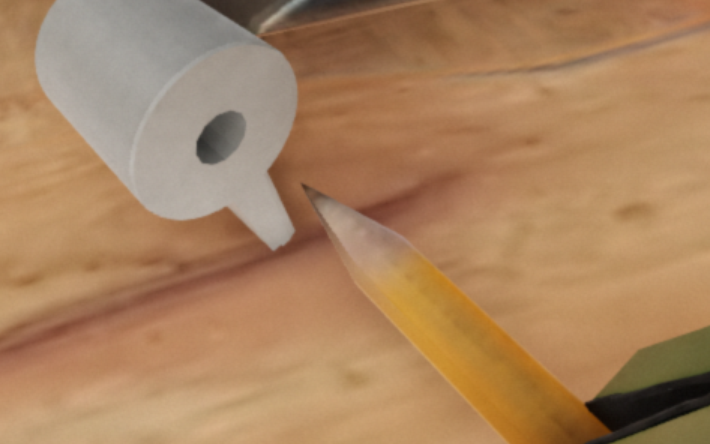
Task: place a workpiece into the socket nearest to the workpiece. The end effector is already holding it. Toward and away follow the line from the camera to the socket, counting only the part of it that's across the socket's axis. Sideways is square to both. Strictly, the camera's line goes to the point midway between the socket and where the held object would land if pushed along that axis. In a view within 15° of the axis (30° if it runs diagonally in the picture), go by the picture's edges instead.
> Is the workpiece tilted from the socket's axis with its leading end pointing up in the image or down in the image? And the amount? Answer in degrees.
5 deg up
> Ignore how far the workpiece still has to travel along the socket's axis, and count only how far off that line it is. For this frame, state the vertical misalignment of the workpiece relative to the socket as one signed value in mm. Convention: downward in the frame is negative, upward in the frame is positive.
+2.1 mm
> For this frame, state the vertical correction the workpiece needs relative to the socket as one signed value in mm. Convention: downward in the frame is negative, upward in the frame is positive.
-2.1 mm
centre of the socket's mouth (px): x=221, y=138
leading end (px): x=300, y=182
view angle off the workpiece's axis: 61 deg
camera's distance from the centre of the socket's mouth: 8.3 cm
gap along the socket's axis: 14.3 mm
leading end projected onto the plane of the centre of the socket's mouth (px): x=230, y=125
